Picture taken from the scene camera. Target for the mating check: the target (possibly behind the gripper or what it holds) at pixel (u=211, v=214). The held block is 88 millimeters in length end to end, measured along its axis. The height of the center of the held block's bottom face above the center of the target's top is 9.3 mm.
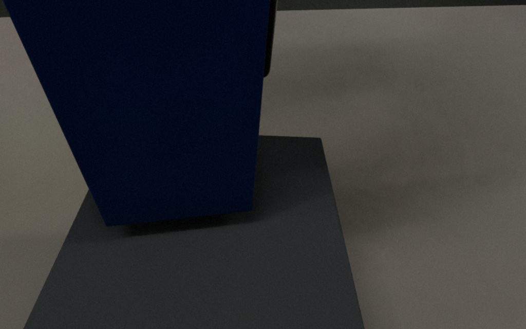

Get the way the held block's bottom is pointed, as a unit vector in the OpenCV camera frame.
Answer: [-0.07, 0.70, 0.71]
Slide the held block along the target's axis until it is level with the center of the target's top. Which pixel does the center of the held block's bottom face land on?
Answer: [182, 185]
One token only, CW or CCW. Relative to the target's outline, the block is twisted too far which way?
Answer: CCW
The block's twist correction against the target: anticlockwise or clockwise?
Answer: The twist correction is clockwise.
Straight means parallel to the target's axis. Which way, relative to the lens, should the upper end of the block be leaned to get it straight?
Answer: Away from the lens
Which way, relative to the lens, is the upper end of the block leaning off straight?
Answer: Toward the lens
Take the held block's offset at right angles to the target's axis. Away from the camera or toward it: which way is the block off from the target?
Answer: away
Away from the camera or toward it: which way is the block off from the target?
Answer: away
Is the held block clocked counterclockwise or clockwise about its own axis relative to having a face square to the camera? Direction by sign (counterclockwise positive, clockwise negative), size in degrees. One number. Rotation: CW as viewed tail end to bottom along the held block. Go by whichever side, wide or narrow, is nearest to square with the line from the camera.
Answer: -5
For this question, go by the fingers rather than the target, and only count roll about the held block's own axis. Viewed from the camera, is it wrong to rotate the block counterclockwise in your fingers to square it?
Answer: Yes
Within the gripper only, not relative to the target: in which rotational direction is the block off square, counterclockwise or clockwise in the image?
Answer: Counterclockwise
